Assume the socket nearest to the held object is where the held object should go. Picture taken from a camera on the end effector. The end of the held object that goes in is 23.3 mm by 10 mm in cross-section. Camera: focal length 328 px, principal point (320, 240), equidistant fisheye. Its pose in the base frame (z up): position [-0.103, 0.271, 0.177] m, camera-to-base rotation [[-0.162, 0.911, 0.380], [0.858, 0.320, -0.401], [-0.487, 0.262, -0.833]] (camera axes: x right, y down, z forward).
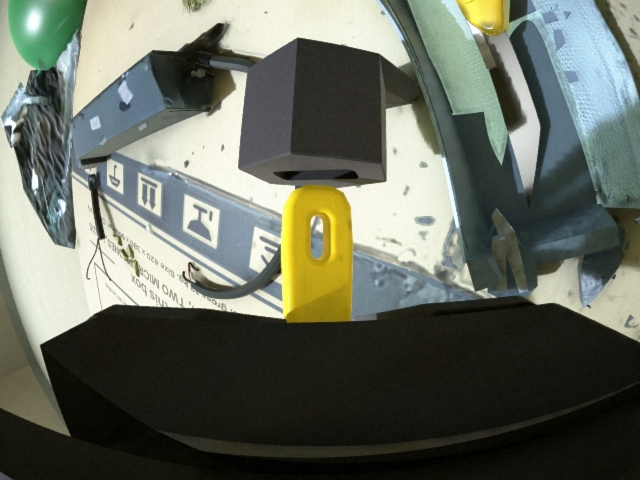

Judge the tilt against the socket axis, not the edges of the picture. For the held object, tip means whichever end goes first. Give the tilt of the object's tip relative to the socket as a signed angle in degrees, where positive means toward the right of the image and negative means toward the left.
-2°

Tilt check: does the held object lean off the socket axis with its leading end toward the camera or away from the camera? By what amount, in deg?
0 deg

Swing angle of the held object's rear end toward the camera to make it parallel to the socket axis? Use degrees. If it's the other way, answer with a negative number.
0

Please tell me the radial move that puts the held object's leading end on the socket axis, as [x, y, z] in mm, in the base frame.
[-0.1, -0.1, 0.5]

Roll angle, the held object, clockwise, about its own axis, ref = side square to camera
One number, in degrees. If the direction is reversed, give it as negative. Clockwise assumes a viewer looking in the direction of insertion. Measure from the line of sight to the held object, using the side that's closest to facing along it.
+16

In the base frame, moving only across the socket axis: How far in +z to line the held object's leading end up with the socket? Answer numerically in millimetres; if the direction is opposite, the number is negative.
0

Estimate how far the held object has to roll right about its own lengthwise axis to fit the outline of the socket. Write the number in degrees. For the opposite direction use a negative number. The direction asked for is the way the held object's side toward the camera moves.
-31

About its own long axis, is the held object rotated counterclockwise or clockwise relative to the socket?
Clockwise

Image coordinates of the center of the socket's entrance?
(316, 175)

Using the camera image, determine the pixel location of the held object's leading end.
(317, 186)

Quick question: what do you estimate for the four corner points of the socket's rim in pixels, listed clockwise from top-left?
(269, 171), (354, 169), (360, 179), (285, 180)

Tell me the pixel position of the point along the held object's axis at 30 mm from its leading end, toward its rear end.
(317, 273)

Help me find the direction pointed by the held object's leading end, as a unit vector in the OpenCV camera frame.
[0.00, -1.00, 0.01]

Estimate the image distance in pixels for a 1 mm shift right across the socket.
2.9

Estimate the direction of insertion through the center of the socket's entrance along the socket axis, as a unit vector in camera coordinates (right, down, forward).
[0.03, -1.00, 0.02]

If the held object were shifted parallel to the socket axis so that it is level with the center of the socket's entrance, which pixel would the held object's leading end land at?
(317, 175)

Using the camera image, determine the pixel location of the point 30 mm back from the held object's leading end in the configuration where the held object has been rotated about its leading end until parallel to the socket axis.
(314, 273)
